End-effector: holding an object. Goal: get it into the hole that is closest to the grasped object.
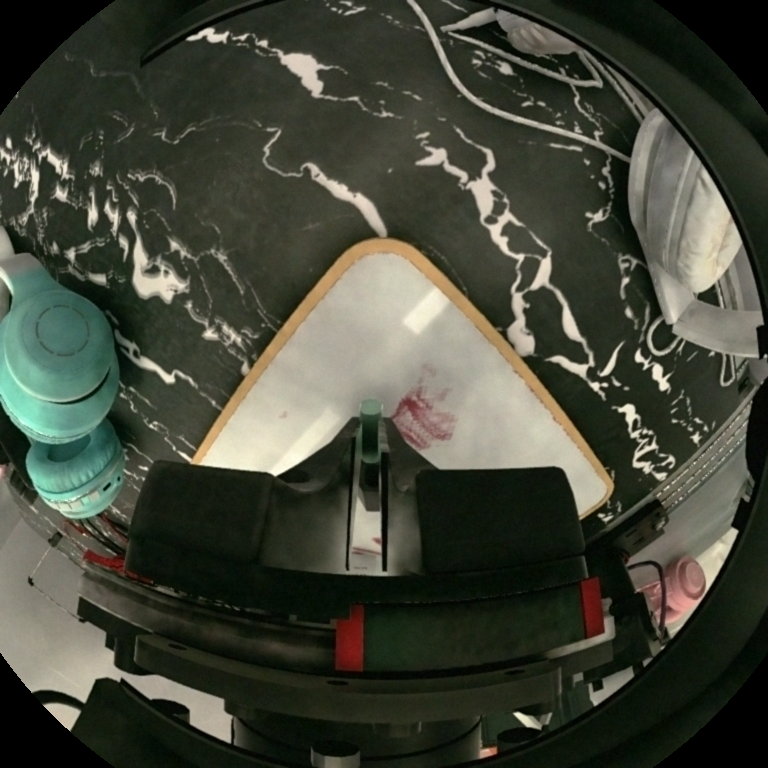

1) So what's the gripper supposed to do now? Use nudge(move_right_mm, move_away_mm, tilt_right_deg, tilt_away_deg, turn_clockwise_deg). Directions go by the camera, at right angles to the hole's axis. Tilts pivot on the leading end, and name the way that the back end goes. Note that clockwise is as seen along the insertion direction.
nudge(0.4, -0.1, -5, -12, 0)
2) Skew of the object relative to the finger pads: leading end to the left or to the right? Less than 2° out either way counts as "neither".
neither
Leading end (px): x=371, y=454
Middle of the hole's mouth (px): x=374, y=475
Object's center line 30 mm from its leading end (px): x=371, y=405
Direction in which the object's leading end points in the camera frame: [-0.02, 0.85, 0.52]
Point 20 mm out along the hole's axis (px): x=371, y=455
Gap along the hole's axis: 20.9 mm
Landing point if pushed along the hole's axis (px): x=373, y=475
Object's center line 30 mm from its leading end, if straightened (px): x=366, y=416
